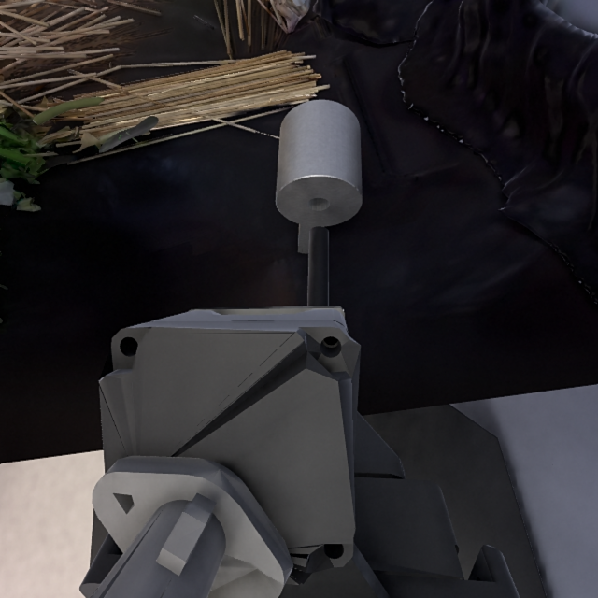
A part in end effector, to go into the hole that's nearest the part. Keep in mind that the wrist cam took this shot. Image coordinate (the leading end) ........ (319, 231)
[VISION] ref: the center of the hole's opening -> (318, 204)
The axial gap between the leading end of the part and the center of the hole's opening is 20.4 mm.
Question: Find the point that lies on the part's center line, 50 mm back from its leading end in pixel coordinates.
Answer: (317, 304)

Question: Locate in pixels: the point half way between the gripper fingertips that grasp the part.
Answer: (314, 381)

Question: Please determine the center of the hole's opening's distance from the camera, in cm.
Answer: 22.4 cm

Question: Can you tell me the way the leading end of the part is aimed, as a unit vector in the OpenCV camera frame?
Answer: [0.04, -0.92, 0.38]

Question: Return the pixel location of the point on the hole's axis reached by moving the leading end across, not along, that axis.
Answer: (318, 231)

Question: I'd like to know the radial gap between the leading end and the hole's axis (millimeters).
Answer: 1 mm
